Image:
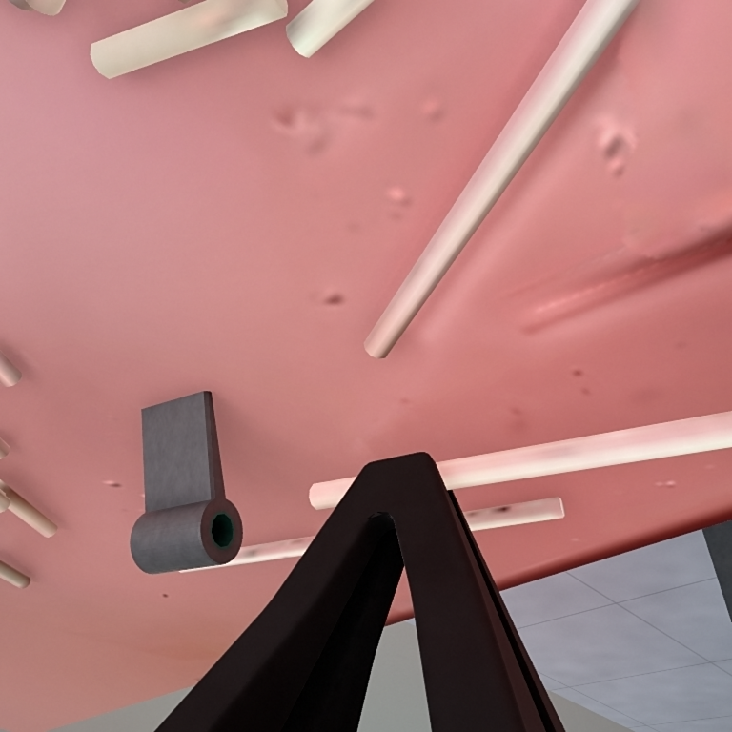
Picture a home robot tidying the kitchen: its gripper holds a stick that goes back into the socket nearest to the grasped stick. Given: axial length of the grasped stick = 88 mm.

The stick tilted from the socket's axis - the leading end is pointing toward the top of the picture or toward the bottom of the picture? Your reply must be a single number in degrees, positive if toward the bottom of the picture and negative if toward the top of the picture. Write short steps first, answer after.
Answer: Leading end at (315, 496)
50 mm back along its center line: (546, 459)
If it were straight, that would be at (546, 454)
The difference has a component of 4.5 px toward the bottom of the picture
At about 5.6 px/mm, that's 4.5 / 5.6 = 0.8 mm
Its rear end leans asin(0.8 / 50) = 1° that way, so its leading end points toward the top of the picture
Answer: -1
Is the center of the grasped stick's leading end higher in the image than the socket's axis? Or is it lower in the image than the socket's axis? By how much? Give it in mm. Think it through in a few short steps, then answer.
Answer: Leading end at (315, 496), socket at (222, 530)
Gap along the axis ≈ 24.3 mm
Pushed straight in, it lands at (226, 513)
Its miss has a component of 16.2 px toward the top of the picture
Scale that way ≈ 4.42 px/mm
Offset = 16.2 / 4.42 = 3.7 mm
Answer: 3.7 mm higher
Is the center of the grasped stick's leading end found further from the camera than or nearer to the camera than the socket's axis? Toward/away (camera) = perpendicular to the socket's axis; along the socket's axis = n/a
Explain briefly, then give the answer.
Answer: Leading end at (315, 496), socket at (222, 530)
Gap along the axis ≈ 24.3 mm
Pushed straight in, it lands at (226, 513)
Its miss has a component of 6.3 px further from the camera
Scale that way ≈ 2.84 px/mm
Offset = 6.3 / 2.84 = 2.2 mm
Answer: Further
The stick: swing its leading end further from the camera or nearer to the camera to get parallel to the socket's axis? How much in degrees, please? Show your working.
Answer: Leading end at (315, 496)
50 mm back along its center line: (546, 459)
If it were straight, that would be at (546, 454)
The difference has a component of 1.5 px nearer to the camera
At about 0.85 px/mm, that's 1.5 / 0.85 = 1.8 mm
Its rear end leans asin(1.8 / 50) = 2° that way, so its leading end points further from the camera
Answer: 2 degrees nearer
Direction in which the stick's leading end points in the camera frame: [-0.87, 0.23, 0.43]
